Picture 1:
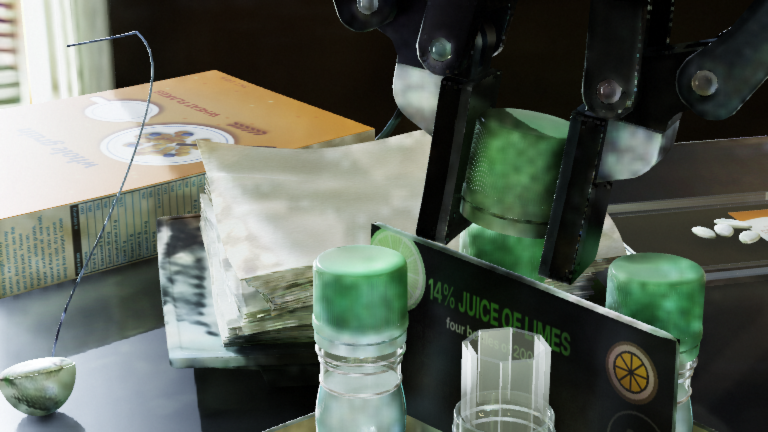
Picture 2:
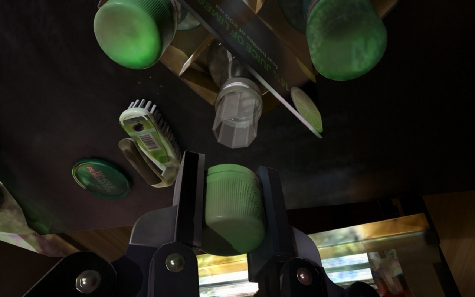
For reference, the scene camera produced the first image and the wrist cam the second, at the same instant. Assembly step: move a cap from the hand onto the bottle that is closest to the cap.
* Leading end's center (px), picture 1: (513, 219)
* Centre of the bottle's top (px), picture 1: (506, 345)
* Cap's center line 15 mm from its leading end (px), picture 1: (526, 156)
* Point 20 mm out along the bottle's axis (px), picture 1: (509, 265)
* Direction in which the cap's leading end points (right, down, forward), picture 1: [-0.16, 0.94, 0.31]
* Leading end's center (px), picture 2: (227, 186)
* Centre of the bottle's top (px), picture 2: (234, 132)
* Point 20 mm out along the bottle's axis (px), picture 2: (229, 164)
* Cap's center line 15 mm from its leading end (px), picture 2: (228, 219)
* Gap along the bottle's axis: 31 mm
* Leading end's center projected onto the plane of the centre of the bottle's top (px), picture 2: (235, 133)
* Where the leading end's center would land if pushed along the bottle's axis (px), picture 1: (508, 345)
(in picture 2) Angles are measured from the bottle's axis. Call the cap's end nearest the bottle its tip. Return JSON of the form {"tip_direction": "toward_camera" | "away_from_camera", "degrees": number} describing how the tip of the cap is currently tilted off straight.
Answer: {"tip_direction": "away_from_camera", "degrees": 2.8}
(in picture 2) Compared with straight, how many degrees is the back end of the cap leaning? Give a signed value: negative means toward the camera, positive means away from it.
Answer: -2.8°
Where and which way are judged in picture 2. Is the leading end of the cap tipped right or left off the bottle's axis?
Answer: Left
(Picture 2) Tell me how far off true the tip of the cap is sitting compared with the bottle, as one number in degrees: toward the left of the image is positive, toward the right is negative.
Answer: 9.0°
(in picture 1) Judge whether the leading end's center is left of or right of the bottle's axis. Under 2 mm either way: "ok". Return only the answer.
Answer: ok
